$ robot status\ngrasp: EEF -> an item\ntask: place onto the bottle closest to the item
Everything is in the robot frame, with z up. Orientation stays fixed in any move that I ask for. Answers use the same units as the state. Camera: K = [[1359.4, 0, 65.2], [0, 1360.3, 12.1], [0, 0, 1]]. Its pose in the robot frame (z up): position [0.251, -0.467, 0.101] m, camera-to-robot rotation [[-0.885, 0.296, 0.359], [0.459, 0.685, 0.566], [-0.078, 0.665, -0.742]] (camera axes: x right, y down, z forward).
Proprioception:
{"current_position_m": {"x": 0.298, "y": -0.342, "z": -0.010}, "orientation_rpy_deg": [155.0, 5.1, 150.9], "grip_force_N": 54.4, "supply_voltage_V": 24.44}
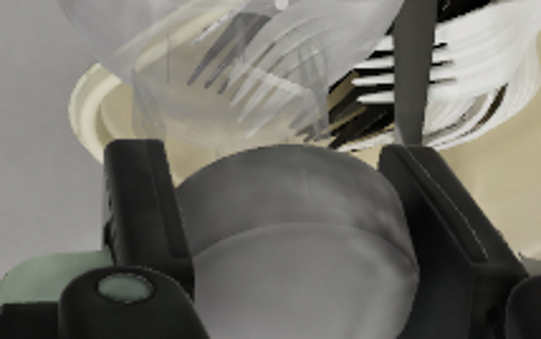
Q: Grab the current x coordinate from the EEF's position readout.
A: 0.298 m
